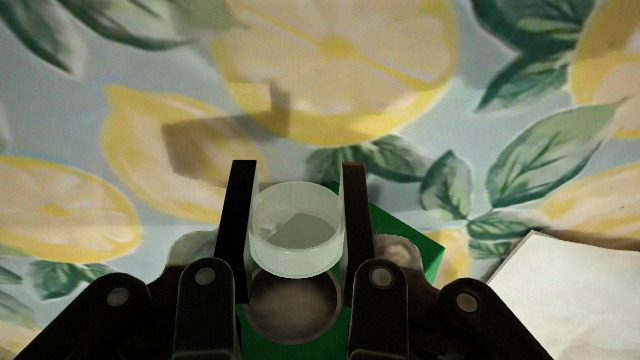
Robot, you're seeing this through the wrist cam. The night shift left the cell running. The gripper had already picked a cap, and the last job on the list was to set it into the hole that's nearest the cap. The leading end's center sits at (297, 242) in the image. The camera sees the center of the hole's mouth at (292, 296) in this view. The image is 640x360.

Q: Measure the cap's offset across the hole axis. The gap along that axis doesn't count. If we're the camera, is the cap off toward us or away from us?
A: toward us
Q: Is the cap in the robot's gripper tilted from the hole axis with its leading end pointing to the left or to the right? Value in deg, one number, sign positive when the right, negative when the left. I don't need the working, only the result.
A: -1
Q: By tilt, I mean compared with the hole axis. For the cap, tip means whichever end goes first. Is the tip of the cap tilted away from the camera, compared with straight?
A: No
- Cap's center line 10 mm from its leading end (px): (296, 217)
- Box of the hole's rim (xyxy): [246, 258, 337, 340]
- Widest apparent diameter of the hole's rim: 91 px
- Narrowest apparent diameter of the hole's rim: 80 px
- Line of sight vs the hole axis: 30 degrees
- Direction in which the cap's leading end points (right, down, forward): [-0.02, 0.77, 0.64]
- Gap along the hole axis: 33.9 mm
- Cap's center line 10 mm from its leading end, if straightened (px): (296, 220)
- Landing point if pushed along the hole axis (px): (298, 301)
